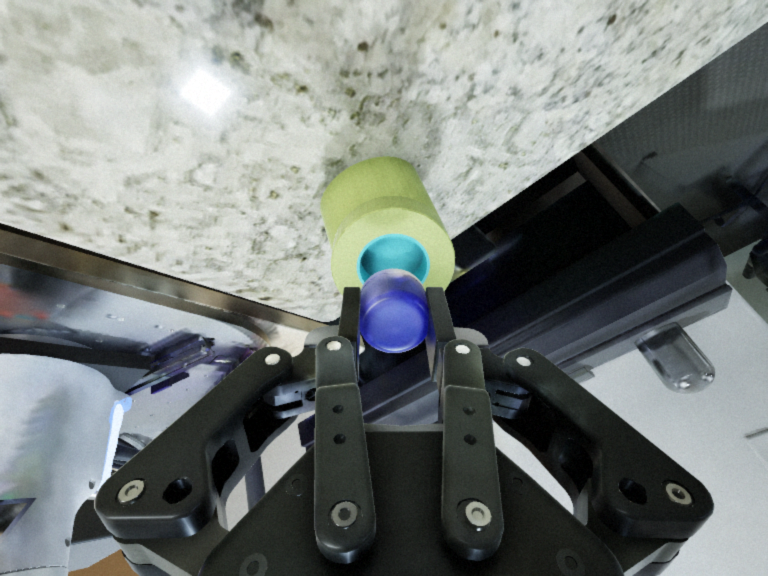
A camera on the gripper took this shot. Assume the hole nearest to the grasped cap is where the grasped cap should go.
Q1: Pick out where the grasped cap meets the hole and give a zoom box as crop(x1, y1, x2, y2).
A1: crop(280, 180, 460, 360)
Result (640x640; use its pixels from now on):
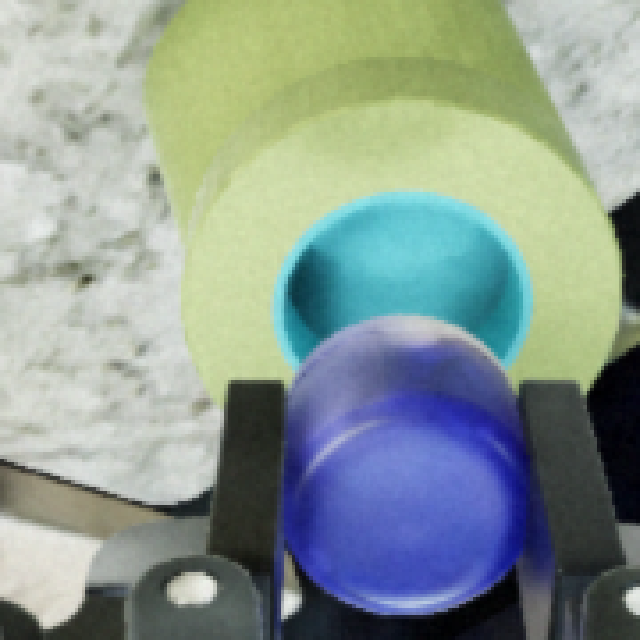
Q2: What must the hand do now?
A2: Tilt the grasped cap's rear end 6 deg farther from the camera, pivoting on its leading end. Shift the grasped cap 2.3 mm right. Then push it straight in.
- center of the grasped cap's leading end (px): (400, 423)
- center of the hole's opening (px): (403, 310)
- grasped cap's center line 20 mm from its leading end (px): (408, 503)
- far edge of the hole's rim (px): (414, 410)
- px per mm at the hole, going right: 6.8
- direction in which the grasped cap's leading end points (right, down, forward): [-0.03, -0.44, 0.90]
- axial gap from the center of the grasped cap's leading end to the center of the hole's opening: 29.0 mm
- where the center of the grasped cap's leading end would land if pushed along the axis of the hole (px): (387, 313)
